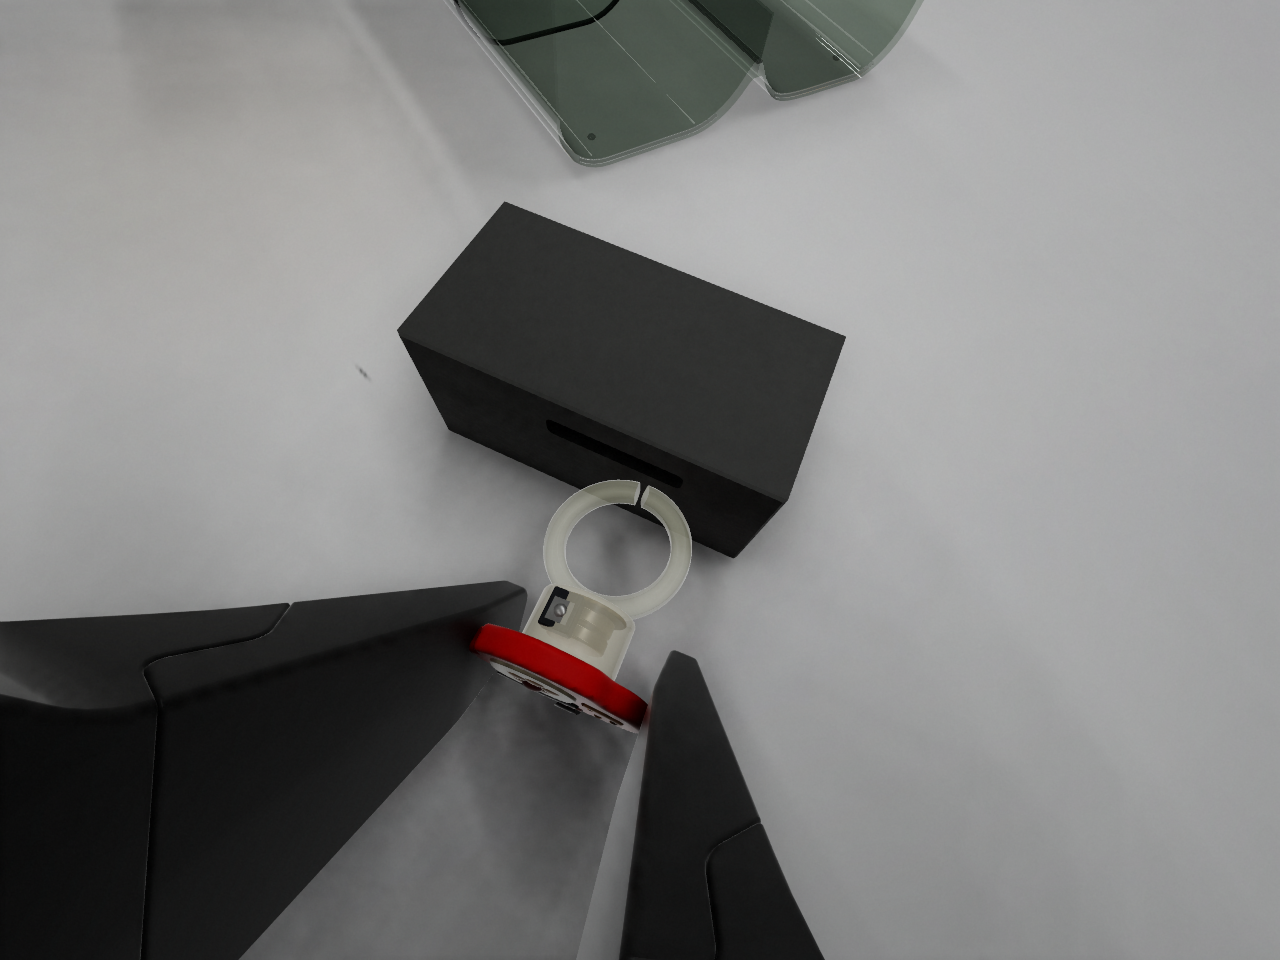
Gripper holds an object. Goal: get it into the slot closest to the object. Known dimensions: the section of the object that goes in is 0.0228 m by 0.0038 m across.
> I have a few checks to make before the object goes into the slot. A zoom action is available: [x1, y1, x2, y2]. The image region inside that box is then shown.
[470, 350, 950, 830]
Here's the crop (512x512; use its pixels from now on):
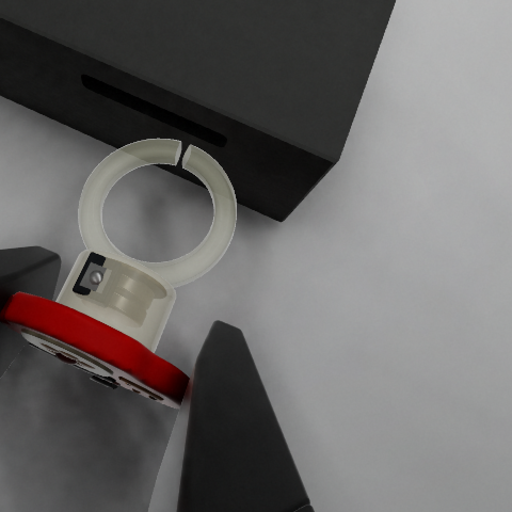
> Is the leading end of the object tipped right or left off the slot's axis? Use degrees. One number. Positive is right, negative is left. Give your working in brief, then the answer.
Leading end at [186, 146]
30 mm back along its center line: [101, 333]
If it were straight, that would be at [94, 332]
The difference has a component of 5.7 px right
At about 7.61 px/mm, that's 5.7 / 7.61 = 0.7 mm
Its back end leans asin(0.7 / 30) = 1° that way, so its leading end points left
Final answer: -1
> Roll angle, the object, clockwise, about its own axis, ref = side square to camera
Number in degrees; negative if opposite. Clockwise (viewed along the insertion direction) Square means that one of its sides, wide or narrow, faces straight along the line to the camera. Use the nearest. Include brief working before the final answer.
Across its leading end, its midline runs from [152, 135] to [221, 157]
Square to the camera, that would run from [152, 131] to [219, 161]
So it's rolled about 13° counterclockwise
Final answer: -13
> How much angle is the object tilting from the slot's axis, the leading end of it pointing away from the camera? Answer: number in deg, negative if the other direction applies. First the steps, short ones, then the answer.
If it were straight, the object would be seen about 67° from end-on
It's seen about 62° from end-on
Its back end leans 67 - 62 = 5° closer to the camera, so its leading end points farther from the camera
Final answer: 5
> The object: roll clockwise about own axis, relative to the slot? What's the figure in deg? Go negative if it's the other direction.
-8
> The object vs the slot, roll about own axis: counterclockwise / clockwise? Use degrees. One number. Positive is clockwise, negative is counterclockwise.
-8
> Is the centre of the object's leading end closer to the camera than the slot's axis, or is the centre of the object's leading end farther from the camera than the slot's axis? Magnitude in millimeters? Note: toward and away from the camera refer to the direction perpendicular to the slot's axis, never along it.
Farther, 5.1 mm
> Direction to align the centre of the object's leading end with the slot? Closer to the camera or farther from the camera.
Closer
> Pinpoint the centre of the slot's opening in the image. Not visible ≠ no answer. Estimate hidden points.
[152, 111]
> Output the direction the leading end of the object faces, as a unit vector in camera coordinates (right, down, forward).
[0.37, -0.80, 0.47]
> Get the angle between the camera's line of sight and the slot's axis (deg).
66 degrees
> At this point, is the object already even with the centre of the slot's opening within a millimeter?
Yes
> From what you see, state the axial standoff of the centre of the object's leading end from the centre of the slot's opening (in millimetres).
0.4 mm
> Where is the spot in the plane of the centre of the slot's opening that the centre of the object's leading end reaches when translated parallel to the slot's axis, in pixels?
[187, 144]
